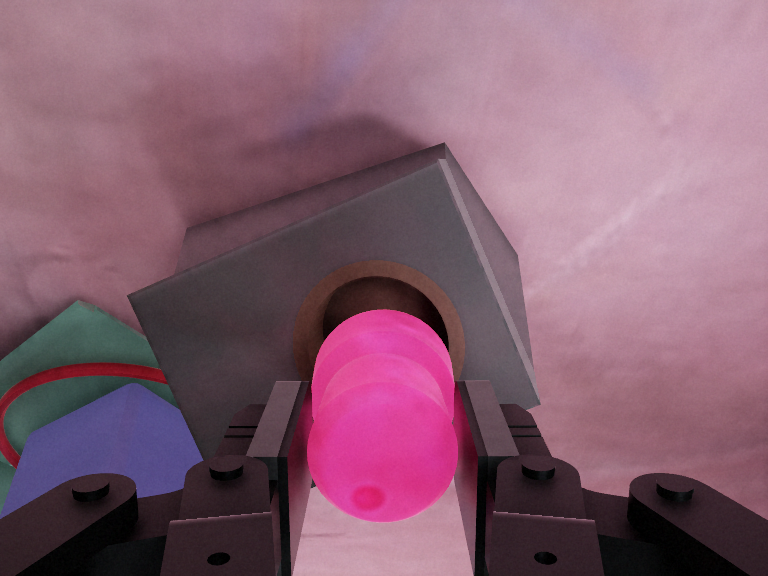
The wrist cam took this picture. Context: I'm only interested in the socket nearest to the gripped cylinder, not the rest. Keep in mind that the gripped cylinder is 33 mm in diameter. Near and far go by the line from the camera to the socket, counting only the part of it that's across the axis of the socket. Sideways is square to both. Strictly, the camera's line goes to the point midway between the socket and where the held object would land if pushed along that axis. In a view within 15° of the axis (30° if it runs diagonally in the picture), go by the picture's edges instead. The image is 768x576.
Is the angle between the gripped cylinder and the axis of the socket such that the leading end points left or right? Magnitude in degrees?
9 deg left
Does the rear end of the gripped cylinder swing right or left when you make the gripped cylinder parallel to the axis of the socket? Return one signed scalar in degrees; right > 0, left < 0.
-9
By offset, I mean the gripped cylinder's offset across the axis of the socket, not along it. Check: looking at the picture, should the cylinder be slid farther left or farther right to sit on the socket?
Farther left
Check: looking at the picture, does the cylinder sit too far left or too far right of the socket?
Too far right
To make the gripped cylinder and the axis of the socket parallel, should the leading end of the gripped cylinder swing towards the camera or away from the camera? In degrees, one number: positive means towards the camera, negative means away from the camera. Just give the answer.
0
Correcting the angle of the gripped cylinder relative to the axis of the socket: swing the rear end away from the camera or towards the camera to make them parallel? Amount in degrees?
0 deg
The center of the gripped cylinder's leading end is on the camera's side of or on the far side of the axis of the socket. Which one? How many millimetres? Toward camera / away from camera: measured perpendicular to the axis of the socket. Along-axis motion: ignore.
2.7 mm to the far side
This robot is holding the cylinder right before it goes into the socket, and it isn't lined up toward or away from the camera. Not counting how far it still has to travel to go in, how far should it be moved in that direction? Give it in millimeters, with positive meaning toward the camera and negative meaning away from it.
+2.7 mm
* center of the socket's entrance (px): [377, 346]
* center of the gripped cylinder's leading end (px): [383, 373]
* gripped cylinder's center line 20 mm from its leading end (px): [383, 404]
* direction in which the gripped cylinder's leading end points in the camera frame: [0.00, -0.24, 0.97]
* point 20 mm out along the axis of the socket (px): [364, 367]
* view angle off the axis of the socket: 16 deg
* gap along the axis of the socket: 8.2 mm
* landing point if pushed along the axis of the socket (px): [387, 364]
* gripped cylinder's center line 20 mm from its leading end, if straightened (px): [370, 397]
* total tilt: 9 deg
